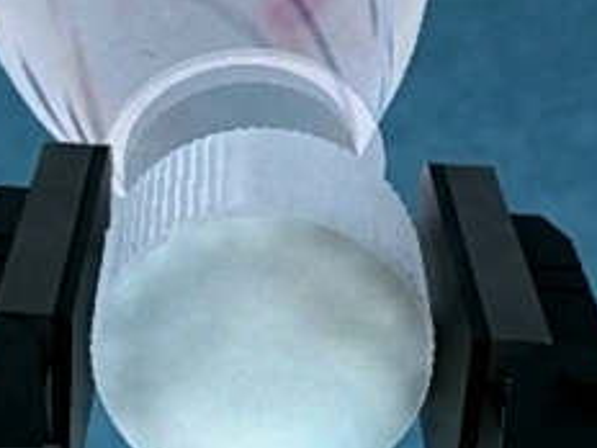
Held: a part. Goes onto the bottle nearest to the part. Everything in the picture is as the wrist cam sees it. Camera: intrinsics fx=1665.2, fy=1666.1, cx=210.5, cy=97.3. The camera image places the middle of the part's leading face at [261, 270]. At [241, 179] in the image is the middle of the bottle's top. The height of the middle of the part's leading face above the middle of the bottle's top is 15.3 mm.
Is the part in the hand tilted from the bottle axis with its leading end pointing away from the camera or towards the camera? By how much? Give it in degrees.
12.3 deg away

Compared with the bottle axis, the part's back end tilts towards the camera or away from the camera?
Towards

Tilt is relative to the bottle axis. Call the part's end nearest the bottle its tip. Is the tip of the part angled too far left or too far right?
Too far right

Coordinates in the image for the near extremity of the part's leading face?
[238, 126]

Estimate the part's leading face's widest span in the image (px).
319

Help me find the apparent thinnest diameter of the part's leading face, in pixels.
279

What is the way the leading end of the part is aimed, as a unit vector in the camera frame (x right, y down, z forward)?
[0.02, -0.40, 0.92]

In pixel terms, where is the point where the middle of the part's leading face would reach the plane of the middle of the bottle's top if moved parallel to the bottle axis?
[245, 180]

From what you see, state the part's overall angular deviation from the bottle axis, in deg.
13.2
